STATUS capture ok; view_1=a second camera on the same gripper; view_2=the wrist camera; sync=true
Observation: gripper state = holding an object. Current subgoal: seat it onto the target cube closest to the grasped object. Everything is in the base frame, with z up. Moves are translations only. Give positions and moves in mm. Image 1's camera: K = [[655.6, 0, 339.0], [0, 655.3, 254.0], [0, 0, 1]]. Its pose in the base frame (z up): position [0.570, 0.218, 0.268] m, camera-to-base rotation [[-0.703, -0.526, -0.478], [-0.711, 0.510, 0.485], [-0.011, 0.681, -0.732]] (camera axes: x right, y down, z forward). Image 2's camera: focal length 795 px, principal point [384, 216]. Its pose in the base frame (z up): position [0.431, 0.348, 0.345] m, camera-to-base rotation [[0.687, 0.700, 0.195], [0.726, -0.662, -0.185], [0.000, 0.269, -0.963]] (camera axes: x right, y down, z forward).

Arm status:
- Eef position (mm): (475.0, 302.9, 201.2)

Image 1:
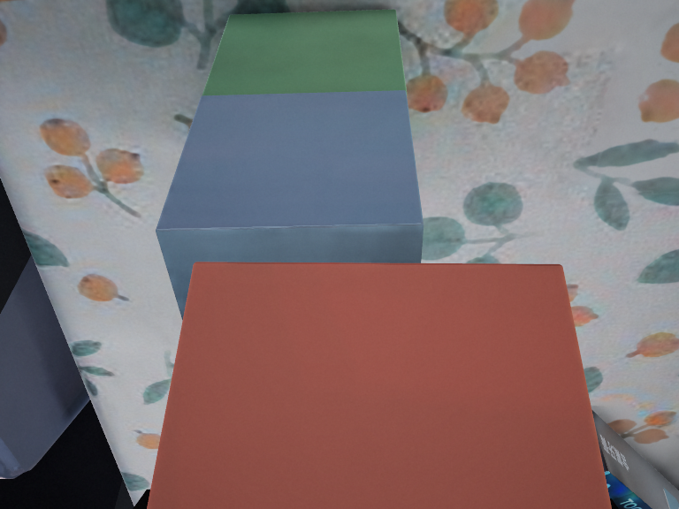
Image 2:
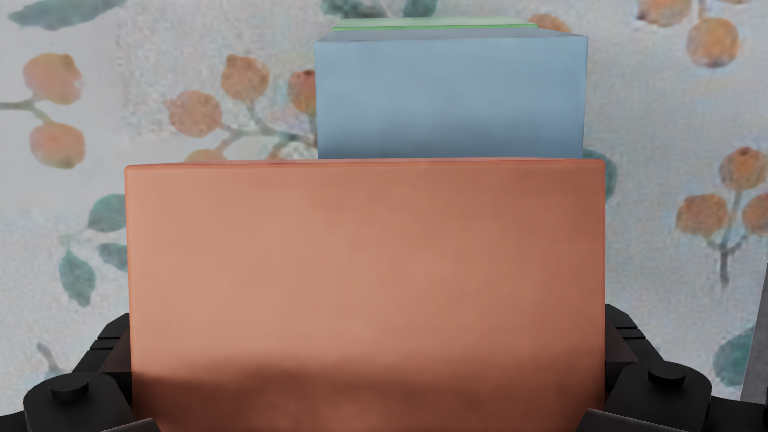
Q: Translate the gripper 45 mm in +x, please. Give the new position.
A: (520.0, 302.9, 201.2)

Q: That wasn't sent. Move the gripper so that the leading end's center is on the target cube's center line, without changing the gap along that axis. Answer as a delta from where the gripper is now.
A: (-3.8, 32.4, 0.0)
